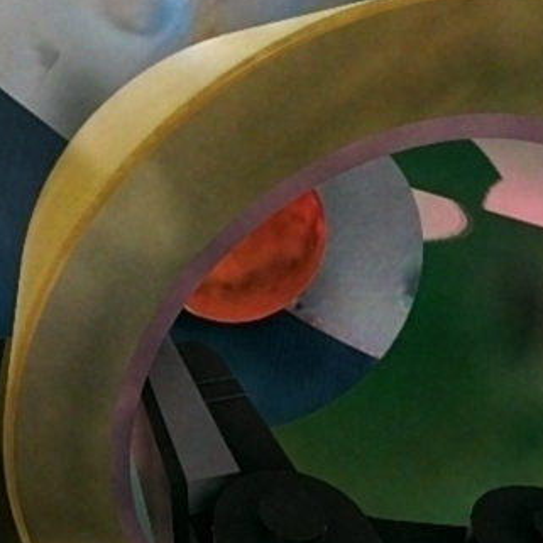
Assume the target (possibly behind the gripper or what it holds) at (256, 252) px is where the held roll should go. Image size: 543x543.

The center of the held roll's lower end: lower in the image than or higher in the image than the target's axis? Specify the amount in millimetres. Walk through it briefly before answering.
Leading end at (263, 289), target at (256, 252)
Gap along the axis ≈ 8.8 mm
Pushed straight on, it lands at (252, 278)
Its miss has a component of 25.5 px down in the image
Scale that way ≈ 4.17 px/mm
Offset = 25.5 / 4.17 = 6.1 mm
Answer: Lower, 6.1 mm
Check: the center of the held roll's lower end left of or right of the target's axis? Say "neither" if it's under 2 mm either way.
neither
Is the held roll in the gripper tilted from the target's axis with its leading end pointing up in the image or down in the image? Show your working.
Leading end at (263, 289)
30 mm back along its center line: (339, 361)
If it were straight, that would be at (319, 346)
The difference has a component of 16.1 px down in the image
At about 5.78 px/mm, that's 16.1 / 5.78 = 2.8 mm
Its tail end leans asin(2.8 / 30) = 5° that way, so its leading end points up in the image
Answer: Up
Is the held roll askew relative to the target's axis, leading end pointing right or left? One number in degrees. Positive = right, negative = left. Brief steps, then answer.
Leading end at (263, 289)
30 mm back along its center line: (339, 361)
If it were straight, that would be at (319, 346)
The difference has a component of 22.6 px right
At about 6.18 px/mm, that's 22.6 / 6.18 = 3.7 mm
Its tail end leans asin(3.7 / 30) = 7° that way, so its leading end points left
Answer: -7
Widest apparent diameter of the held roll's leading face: 494 px
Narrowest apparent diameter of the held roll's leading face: 421 px
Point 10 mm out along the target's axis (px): (269, 263)
